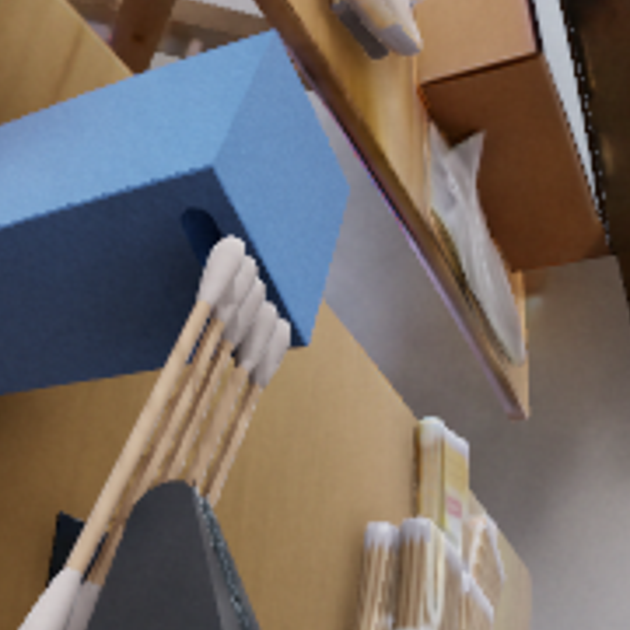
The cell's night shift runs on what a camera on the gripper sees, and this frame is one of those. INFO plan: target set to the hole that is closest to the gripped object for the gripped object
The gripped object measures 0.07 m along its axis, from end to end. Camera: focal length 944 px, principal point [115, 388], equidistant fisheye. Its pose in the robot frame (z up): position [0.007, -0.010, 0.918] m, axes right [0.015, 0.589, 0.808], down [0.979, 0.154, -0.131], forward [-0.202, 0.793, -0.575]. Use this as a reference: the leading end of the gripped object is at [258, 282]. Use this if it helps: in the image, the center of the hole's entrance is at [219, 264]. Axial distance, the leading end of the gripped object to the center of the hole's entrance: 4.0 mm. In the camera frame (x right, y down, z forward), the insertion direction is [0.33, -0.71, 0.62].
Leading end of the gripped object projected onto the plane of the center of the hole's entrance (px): [264, 265]
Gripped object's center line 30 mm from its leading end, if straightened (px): [204, 435]
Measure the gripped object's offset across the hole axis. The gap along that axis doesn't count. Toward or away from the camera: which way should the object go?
Away from the camera
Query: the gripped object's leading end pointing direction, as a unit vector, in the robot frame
[-0.82, 0.57, 0.08]
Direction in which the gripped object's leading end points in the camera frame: [0.39, -0.73, 0.57]
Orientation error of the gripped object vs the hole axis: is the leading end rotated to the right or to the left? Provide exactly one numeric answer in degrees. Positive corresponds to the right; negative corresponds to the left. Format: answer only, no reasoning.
3
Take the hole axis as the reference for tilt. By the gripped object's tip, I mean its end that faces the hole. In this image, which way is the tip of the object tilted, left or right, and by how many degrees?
Right, 3 degrees
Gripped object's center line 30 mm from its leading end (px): [189, 438]
